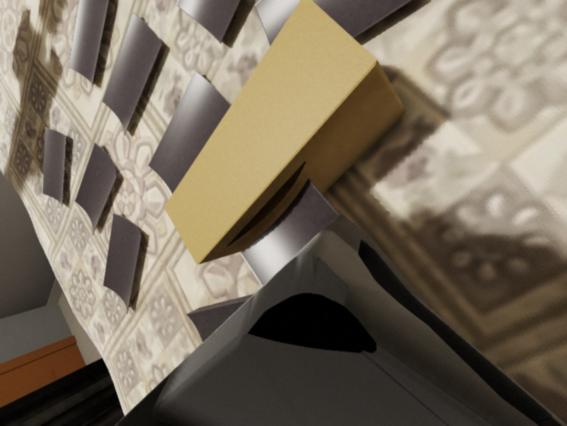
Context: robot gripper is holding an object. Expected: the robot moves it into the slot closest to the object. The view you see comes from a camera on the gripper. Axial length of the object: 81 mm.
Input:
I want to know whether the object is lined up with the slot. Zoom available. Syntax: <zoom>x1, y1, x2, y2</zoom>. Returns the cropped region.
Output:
<zoom>190, 180, 340, 330</zoom>
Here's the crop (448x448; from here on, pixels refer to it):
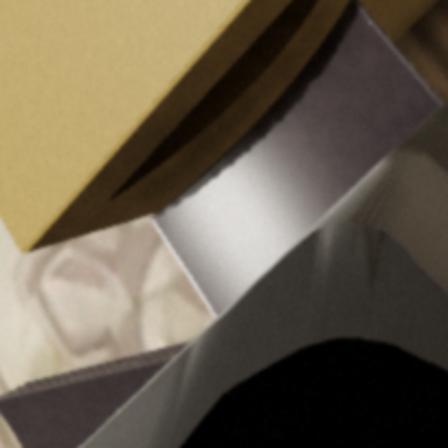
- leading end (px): [253, 116]
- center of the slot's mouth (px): [234, 84]
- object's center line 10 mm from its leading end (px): [293, 170]
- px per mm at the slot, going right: 7.2
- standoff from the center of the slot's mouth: 3.4 mm
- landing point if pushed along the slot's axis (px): [240, 98]
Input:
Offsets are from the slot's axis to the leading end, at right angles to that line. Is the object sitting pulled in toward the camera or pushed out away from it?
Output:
Pushed out away from the camera, 6.4 mm.
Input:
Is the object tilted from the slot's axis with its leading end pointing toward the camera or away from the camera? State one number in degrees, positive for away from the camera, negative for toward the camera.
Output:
1.9
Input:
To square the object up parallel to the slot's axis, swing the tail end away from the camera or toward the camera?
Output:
away
